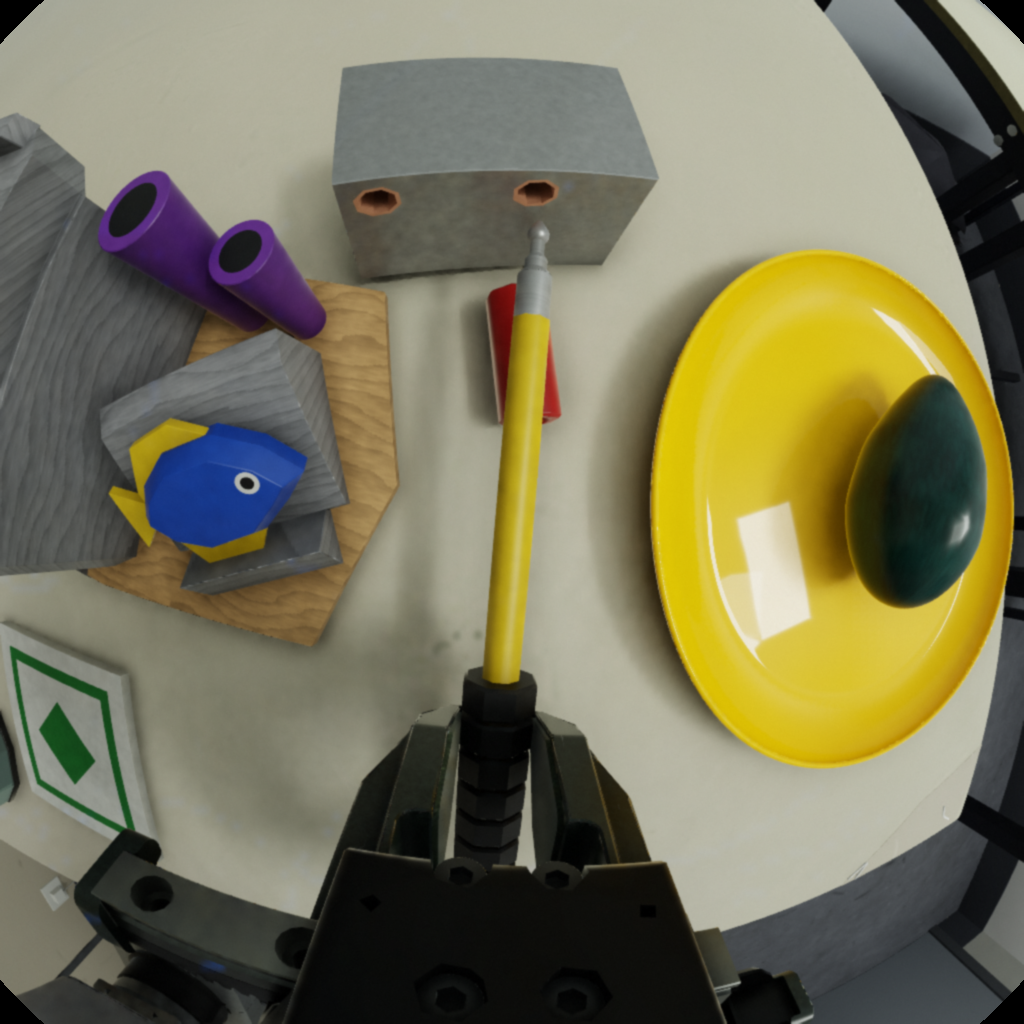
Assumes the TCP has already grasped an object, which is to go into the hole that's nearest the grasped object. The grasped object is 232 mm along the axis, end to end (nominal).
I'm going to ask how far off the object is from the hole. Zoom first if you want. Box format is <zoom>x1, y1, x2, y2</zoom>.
<zoom>450, 160, 610, 320</zoom>
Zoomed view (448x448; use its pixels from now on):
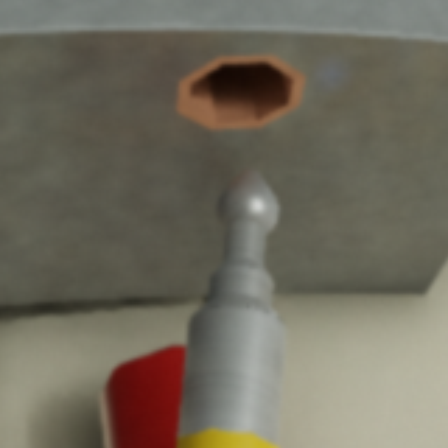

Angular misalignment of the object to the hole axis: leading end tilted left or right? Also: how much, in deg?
right, 12 deg

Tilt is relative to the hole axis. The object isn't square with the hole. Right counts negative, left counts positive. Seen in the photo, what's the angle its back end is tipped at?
12°
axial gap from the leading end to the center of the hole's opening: 8 mm
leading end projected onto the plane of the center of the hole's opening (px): [238, 108]
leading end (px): [250, 173]
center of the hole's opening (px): [240, 93]

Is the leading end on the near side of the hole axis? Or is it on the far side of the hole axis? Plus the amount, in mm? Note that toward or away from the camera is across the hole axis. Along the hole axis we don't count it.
far side, 2 mm
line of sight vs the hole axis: 53 deg
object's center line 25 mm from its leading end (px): [231, 397]
